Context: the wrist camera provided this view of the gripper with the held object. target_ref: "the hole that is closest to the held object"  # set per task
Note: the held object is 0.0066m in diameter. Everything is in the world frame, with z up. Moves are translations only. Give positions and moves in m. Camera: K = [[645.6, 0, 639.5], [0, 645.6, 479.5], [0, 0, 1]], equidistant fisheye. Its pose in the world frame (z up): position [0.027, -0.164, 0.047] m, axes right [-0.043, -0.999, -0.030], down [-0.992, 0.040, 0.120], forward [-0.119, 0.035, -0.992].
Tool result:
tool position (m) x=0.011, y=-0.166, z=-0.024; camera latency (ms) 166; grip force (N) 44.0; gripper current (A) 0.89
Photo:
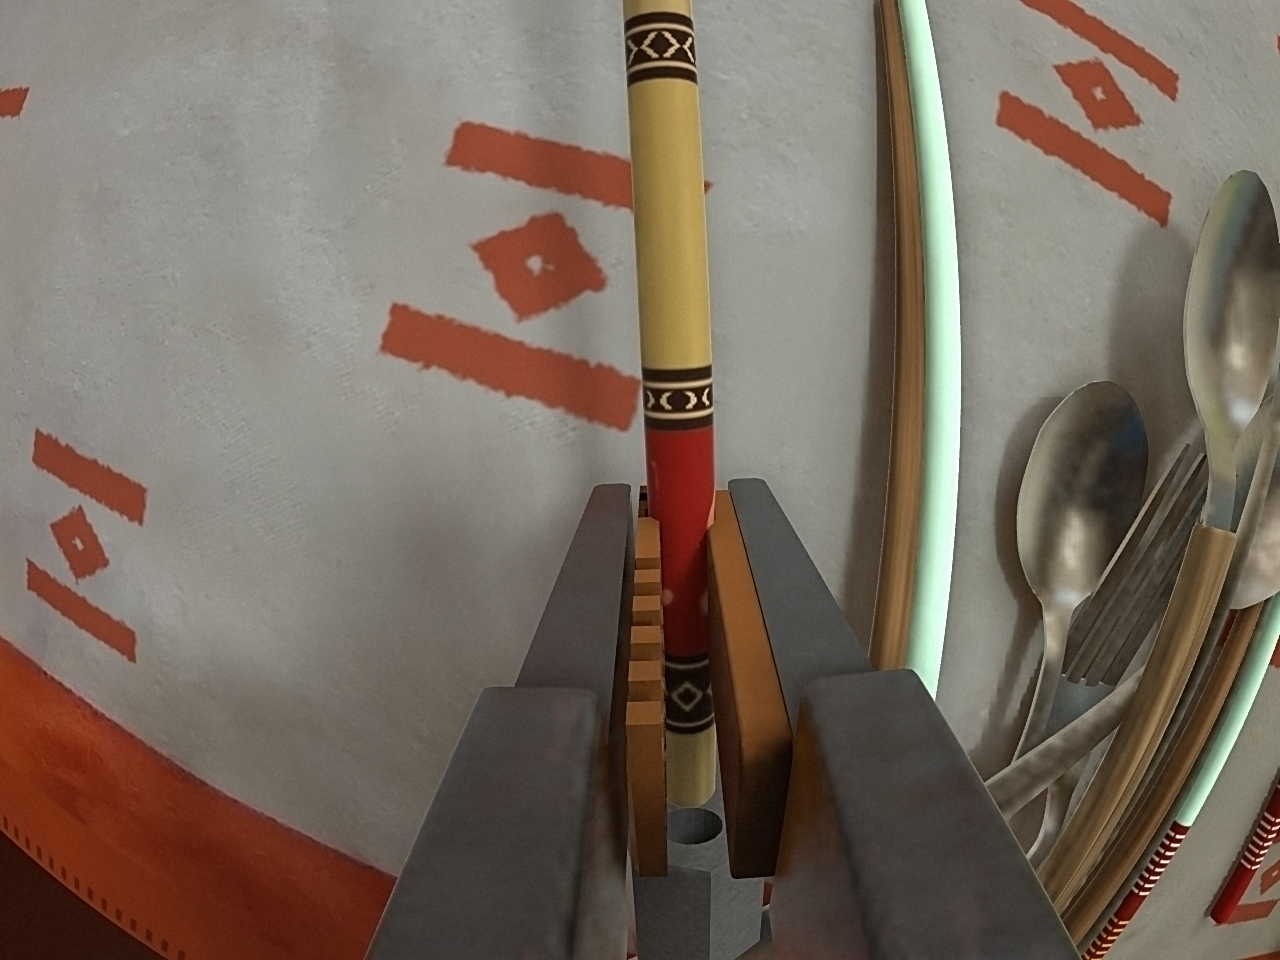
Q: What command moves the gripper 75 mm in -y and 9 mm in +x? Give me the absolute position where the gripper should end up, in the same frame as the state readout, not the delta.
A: x=0.020, y=-0.241, z=-0.024

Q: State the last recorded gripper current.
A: 0.89 A

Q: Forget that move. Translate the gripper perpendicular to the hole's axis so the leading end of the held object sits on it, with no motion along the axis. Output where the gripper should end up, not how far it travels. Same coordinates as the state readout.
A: x=0.011, y=-0.166, z=-0.027
